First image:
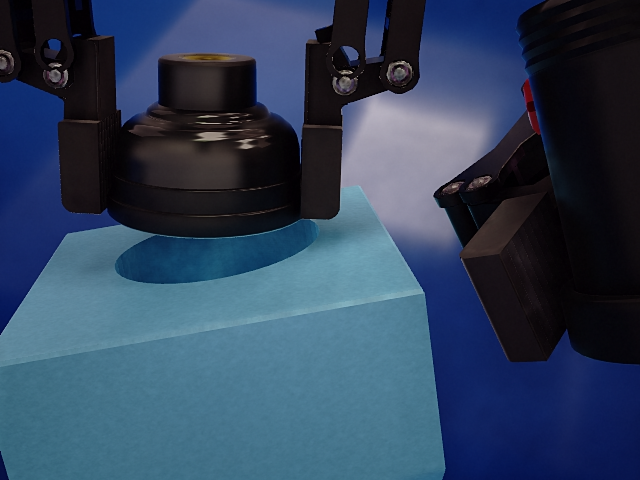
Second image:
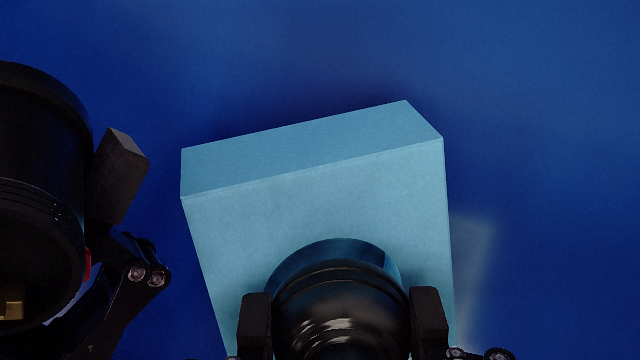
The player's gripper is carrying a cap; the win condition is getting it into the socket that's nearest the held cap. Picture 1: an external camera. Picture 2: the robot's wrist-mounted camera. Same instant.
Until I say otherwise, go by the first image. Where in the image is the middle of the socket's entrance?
(217, 245)
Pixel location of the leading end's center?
(209, 209)
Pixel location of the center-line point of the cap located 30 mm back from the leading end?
(207, 63)
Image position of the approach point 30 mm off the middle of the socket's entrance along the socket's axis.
(190, 104)
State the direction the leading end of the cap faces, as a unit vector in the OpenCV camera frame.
[-0.03, 0.95, 0.30]
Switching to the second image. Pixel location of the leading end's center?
(339, 316)
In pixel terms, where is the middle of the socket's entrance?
(333, 299)
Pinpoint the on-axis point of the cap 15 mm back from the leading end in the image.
(342, 352)
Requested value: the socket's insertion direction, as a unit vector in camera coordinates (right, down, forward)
[-0.19, -0.43, 0.88]
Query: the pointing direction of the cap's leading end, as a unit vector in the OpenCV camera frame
[-0.02, -0.45, 0.89]
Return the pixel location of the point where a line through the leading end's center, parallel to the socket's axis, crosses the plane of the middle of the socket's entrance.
(334, 300)
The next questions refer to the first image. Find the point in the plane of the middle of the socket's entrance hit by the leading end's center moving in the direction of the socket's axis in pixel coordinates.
(216, 245)
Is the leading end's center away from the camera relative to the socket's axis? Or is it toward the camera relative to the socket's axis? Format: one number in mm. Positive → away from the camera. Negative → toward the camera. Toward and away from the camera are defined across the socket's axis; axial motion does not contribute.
+0.2
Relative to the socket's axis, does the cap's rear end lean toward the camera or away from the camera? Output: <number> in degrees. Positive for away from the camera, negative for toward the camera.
-2
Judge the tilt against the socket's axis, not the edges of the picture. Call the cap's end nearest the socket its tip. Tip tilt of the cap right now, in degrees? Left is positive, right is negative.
+10°
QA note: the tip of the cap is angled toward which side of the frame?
Left
